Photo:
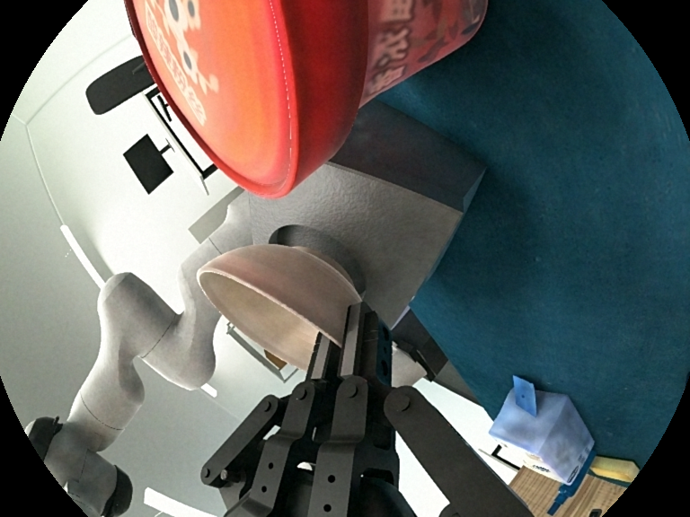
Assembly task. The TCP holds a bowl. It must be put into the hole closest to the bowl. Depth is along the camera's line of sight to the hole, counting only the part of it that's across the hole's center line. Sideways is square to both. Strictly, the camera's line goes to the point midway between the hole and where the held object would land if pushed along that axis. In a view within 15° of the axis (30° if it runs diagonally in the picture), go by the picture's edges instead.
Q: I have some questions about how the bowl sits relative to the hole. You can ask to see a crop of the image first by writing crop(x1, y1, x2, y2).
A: crop(240, 190, 450, 400)
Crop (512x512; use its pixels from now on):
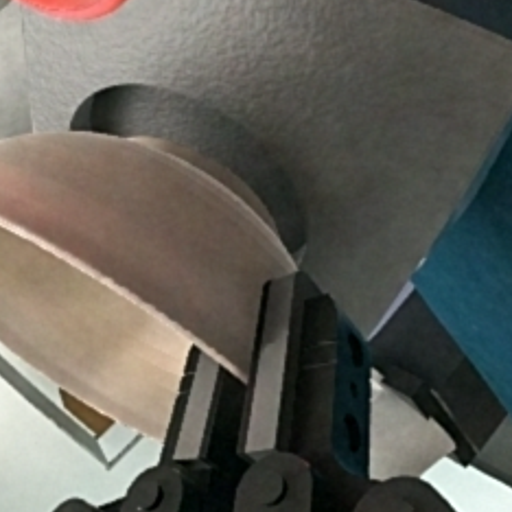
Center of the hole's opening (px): (181, 199)
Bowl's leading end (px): (191, 210)
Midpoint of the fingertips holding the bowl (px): (280, 337)
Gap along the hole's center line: 5 mm
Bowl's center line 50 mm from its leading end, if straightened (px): (101, 352)
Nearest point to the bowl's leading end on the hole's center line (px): (173, 211)
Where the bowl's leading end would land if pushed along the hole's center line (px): (198, 198)

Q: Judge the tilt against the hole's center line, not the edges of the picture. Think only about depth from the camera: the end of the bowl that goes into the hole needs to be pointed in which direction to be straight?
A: Away from the camera

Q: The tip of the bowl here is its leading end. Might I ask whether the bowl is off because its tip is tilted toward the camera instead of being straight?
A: Yes

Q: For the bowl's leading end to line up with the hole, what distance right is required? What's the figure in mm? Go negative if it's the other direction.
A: -4

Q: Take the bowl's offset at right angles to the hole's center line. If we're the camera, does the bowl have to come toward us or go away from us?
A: away from us

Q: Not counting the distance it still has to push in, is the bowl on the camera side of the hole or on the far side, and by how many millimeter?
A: On the camera side, 5 mm.
